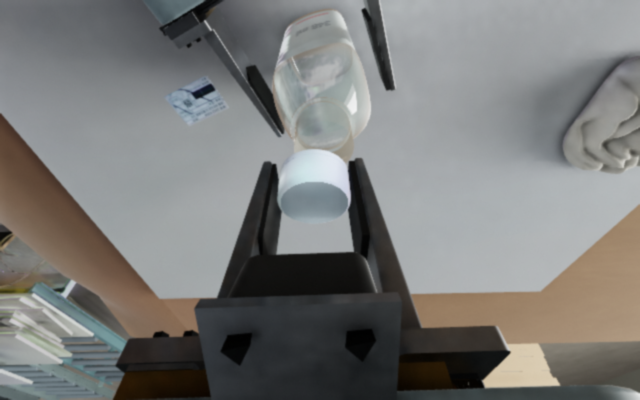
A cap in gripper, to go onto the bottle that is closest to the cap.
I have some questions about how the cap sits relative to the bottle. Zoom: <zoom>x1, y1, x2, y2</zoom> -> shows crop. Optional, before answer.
<zoom>250, 120, 380, 250</zoom>
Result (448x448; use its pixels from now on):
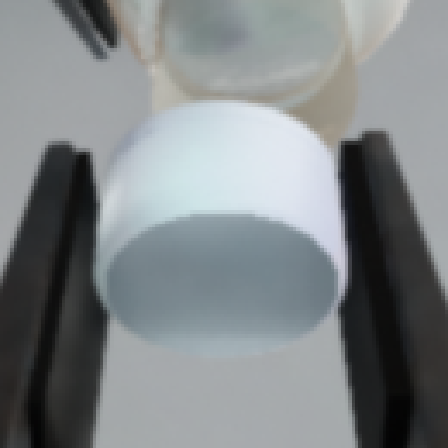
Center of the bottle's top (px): [255, 98]
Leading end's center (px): [221, 190]
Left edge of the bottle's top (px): [151, 101]
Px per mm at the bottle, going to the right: 6.3
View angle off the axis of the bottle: 34 deg
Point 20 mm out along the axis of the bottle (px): [260, 176]
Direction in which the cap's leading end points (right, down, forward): [-0.02, -0.78, 0.63]
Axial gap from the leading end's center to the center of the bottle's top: 9.4 mm
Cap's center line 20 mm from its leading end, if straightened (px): [221, 277]
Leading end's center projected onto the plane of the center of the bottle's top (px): [220, 154]
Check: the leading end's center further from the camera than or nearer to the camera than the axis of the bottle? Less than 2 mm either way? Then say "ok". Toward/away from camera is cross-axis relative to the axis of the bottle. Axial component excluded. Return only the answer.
Further
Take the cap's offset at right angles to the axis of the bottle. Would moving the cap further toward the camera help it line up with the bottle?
Yes
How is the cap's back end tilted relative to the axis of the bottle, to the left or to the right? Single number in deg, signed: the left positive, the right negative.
0
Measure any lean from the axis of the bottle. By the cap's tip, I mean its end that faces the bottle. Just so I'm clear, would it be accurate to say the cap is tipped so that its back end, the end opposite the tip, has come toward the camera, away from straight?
No
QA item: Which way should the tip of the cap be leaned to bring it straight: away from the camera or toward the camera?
The tip should be leaned 7° away from the camera.
